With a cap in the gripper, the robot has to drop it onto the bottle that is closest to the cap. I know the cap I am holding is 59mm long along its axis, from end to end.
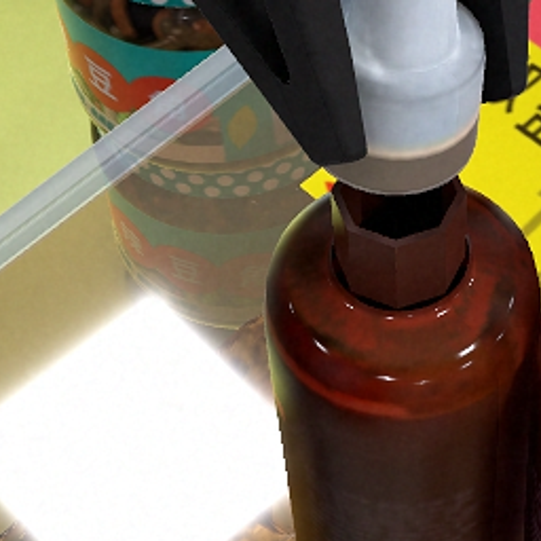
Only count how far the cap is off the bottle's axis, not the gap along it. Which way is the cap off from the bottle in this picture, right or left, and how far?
Left, 0.9 mm

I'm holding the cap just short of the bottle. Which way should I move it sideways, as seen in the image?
Right.

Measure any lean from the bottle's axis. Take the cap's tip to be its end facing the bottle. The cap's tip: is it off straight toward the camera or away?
Toward, by 7.3°.

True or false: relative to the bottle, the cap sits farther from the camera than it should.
True

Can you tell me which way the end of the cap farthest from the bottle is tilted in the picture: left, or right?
Right

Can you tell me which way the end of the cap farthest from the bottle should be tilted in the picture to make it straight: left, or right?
Left
